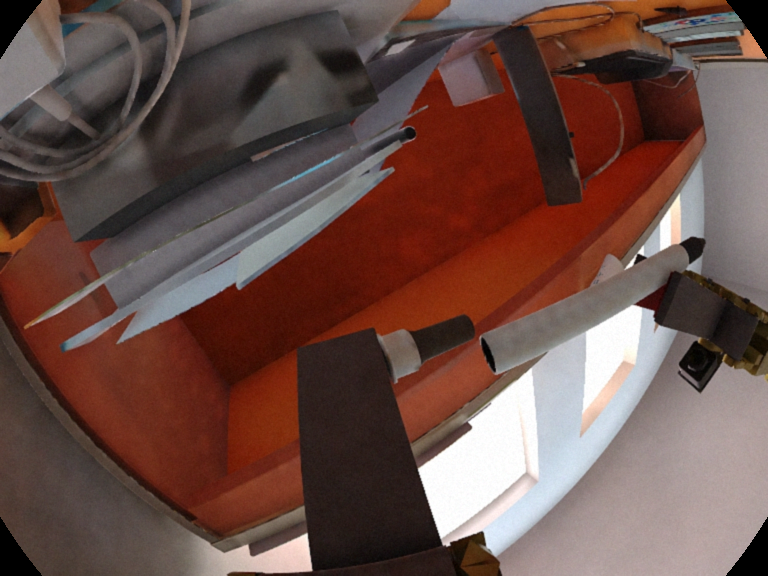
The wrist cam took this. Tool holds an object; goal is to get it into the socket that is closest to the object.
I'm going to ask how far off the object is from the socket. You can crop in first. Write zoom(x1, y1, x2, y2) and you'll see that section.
zoom(330, 190, 530, 390)
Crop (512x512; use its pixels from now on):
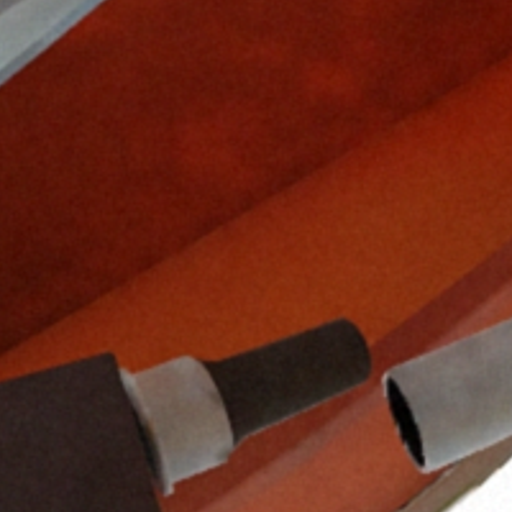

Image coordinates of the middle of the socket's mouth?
(404, 422)

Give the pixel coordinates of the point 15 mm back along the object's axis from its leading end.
(241, 394)

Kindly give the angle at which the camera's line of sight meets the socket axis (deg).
79

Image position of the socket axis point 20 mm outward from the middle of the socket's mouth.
(265, 477)

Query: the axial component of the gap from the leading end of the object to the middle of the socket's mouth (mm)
4.8

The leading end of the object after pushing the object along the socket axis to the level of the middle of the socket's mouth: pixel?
(392, 333)

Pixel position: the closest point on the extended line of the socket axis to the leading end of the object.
(372, 435)

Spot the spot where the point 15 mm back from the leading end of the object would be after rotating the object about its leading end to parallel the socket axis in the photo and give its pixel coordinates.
(237, 394)

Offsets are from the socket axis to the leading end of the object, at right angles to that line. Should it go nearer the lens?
No

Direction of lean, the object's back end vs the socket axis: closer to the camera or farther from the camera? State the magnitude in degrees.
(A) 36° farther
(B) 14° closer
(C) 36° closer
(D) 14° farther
B

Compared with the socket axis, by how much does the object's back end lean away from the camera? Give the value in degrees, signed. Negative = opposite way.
-14
